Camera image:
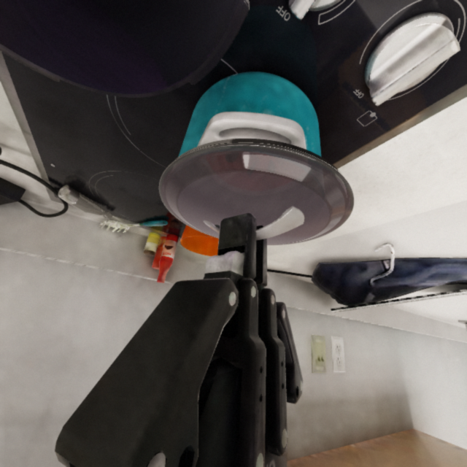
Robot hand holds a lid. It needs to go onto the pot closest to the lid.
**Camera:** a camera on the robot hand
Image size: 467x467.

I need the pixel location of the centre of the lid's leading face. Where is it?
(251, 207)
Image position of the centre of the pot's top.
(243, 199)
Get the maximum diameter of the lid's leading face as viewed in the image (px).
186 px
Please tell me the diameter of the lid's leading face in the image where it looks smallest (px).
100 px
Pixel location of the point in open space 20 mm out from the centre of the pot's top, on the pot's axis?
(240, 224)
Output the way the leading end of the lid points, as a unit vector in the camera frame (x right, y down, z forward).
[0.13, -0.92, 0.38]
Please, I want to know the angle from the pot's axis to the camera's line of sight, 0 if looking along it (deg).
58 degrees
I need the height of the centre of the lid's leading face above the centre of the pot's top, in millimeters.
14.8 mm
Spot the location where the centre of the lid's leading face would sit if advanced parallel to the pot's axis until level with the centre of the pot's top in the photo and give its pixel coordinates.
(253, 188)
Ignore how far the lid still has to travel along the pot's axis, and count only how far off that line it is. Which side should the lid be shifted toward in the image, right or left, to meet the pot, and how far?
Left, 6.4 mm
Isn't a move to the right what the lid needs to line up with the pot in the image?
No
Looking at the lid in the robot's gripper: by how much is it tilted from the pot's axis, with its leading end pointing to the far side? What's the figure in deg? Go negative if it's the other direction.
-1
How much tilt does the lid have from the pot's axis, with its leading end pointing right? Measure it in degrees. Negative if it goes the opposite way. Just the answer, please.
1
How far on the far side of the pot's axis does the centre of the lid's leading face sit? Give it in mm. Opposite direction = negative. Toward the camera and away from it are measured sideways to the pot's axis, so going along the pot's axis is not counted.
-15.5
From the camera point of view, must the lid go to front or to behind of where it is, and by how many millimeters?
To behind, 15.5 mm
